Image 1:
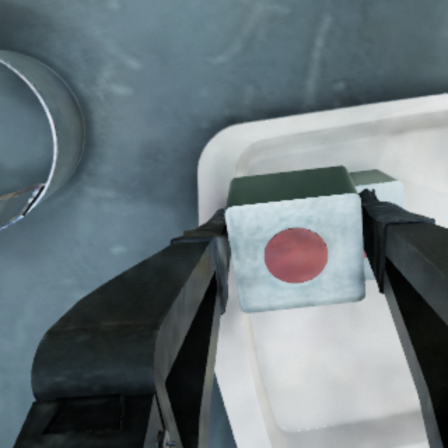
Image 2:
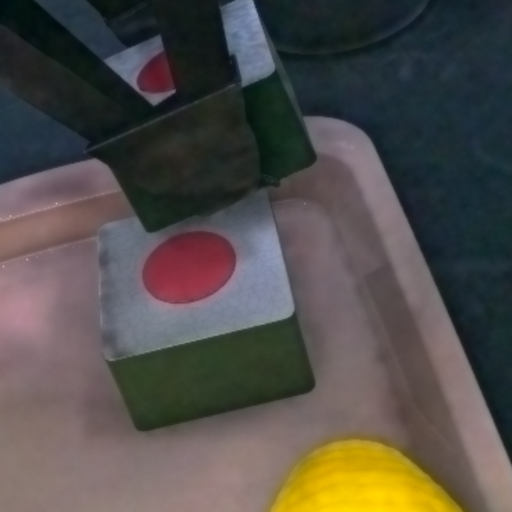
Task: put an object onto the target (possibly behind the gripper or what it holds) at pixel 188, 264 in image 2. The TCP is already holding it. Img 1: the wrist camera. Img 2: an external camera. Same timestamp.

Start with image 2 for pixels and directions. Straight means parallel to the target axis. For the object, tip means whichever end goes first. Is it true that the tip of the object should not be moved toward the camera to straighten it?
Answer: Yes

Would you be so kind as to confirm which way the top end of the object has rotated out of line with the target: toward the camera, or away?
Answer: Away

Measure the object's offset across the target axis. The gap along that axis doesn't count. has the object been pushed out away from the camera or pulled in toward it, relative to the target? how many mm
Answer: pushed out away from the camera, 22 mm

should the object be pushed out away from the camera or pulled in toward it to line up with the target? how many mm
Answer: pulled in toward the camera, 22 mm

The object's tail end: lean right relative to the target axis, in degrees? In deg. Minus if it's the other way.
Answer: -8.6

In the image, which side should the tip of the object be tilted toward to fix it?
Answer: Left

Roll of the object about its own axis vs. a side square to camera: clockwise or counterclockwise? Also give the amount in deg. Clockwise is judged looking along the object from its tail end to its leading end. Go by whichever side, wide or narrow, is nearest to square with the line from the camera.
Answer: Clockwise, 7.8°
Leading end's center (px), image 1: [293, 220]
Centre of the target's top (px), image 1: [356, 236]
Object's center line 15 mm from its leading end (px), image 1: [296, 244]
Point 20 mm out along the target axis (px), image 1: [376, 257]
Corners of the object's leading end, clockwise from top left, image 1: [228, 177], [347, 163], [352, 261], [244, 272]
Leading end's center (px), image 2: [222, 153]
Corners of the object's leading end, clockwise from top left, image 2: [139, 143], [289, 77], [320, 166], [147, 239]
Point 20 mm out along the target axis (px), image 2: [161, 188]
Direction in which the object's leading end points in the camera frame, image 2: [0.42, 0.79, 0.44]
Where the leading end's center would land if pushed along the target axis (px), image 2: [229, 175]
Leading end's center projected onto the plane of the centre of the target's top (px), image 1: [290, 215]

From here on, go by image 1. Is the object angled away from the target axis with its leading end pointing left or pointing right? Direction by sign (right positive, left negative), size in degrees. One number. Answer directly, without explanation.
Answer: 6.8

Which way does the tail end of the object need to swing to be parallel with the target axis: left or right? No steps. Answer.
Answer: Right
